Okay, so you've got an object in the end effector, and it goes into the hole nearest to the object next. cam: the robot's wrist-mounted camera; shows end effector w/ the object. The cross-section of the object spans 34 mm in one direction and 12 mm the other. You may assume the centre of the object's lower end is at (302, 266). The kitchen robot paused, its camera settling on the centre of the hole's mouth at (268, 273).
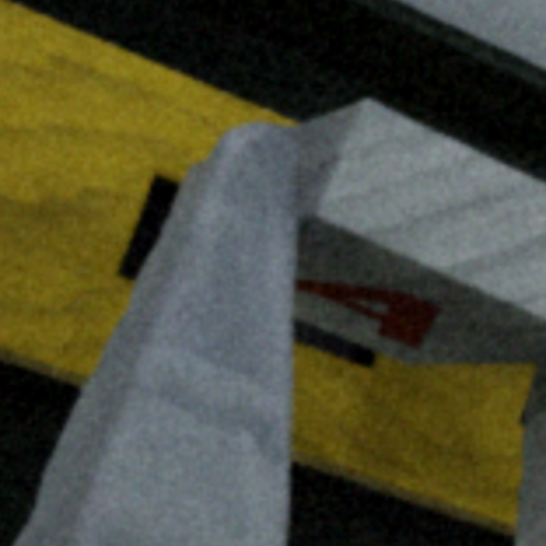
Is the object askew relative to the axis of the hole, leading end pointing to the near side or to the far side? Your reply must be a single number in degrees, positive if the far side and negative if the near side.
0

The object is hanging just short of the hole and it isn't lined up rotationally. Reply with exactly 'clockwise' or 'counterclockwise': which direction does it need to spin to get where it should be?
counterclockwise

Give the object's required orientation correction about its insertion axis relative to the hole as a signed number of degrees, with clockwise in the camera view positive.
-2°

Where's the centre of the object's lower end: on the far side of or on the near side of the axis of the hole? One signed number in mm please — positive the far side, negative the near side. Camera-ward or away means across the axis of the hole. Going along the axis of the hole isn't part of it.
-2.9

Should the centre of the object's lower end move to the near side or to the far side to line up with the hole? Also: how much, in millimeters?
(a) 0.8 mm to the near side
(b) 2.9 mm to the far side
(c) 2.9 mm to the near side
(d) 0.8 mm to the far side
b
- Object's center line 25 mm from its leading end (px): (380, 253)
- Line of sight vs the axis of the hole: 17°
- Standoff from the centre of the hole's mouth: 22.9 mm
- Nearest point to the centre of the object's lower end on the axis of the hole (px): (326, 261)
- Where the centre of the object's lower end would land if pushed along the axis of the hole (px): (246, 278)
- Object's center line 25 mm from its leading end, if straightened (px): (378, 250)
